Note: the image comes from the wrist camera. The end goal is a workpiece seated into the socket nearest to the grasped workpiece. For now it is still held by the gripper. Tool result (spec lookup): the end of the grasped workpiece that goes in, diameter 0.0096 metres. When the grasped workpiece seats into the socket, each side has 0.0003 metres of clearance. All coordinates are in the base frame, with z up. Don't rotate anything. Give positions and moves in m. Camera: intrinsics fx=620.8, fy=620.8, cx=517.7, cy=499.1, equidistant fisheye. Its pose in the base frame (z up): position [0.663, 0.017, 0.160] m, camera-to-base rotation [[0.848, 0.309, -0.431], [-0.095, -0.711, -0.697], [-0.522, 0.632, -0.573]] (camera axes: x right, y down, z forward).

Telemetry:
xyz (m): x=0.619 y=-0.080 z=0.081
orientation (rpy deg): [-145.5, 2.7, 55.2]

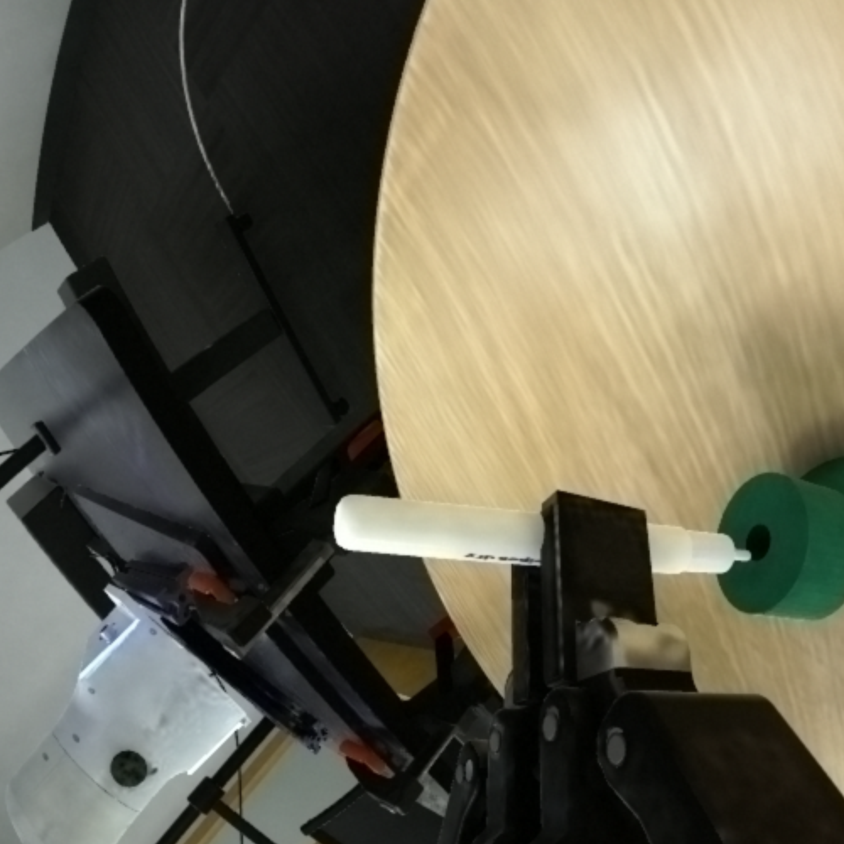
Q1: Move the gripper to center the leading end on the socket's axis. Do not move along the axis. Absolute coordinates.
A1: x=0.614 y=-0.081 z=0.076

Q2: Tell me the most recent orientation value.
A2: [-145.5, 2.7, 55.2]
